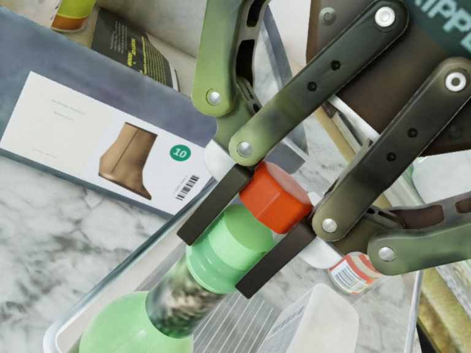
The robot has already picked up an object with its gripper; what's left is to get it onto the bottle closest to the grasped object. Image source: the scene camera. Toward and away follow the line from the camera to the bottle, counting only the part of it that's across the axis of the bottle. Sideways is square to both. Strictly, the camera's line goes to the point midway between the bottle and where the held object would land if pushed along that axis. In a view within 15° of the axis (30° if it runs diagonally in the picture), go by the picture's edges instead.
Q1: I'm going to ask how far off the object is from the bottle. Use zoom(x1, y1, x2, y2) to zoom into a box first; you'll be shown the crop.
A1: zoom(190, 170, 300, 280)
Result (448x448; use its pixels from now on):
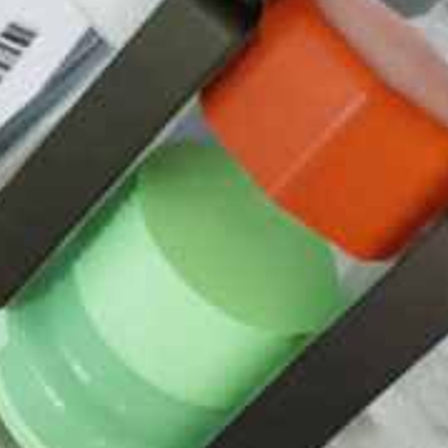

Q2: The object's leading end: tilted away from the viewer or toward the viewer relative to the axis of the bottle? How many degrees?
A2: 15° toward

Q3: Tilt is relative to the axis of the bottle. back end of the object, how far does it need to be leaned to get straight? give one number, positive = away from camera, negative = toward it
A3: -15°

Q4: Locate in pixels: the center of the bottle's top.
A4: (240, 233)

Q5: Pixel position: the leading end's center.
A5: (299, 163)

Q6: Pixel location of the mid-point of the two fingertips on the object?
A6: (124, 347)

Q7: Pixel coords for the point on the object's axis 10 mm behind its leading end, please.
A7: (374, 82)

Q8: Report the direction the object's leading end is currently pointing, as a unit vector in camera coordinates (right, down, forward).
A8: [-0.63, 0.72, 0.30]

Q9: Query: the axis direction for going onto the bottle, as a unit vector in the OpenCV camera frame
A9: [-0.54, 0.65, 0.53]

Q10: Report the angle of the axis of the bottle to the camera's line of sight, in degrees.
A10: 54

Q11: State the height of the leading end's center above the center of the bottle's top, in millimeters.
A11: 9.6

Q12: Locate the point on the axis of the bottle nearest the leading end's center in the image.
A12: (301, 167)

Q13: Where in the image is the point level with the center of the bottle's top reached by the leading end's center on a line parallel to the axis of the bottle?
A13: (238, 229)
